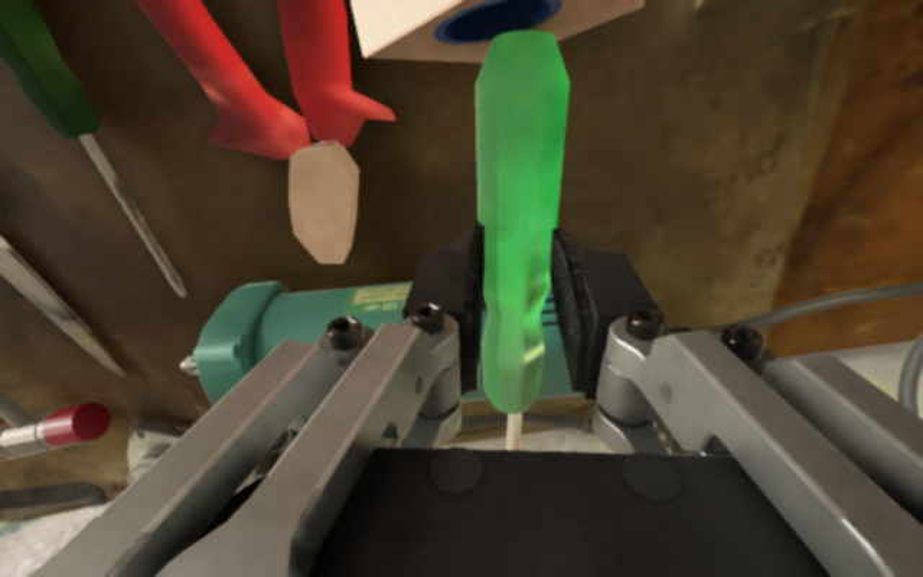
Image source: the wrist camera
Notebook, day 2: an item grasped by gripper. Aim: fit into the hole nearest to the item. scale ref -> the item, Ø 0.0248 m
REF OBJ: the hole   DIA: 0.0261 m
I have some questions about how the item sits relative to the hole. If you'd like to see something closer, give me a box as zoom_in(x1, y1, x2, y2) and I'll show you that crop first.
zoom_in(250, 0, 660, 410)
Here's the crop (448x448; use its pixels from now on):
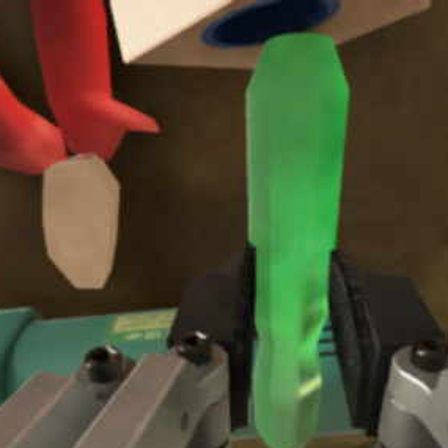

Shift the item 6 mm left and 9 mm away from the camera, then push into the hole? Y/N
No. That move goes the wrong way. Swing the item's rear end 10 degrees right, pivoting on its leading end. Move the item 6 mm left and 9 mm toward the camera. Then slide it straight in.

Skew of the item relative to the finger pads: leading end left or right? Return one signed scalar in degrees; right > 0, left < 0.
0

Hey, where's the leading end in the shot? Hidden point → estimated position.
(298, 42)

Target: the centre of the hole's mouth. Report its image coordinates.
(269, 24)

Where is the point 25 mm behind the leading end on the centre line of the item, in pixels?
(294, 153)

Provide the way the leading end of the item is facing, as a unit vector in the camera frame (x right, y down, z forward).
[0.00, -0.95, -0.30]

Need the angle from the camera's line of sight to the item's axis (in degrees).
77

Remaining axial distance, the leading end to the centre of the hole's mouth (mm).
3 mm

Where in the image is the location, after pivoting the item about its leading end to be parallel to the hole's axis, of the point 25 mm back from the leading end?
(312, 151)

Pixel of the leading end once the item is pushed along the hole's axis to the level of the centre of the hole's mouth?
(296, 28)

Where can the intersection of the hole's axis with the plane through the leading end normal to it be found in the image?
(271, 38)

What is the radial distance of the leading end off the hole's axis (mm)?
10

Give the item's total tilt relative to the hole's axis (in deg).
10
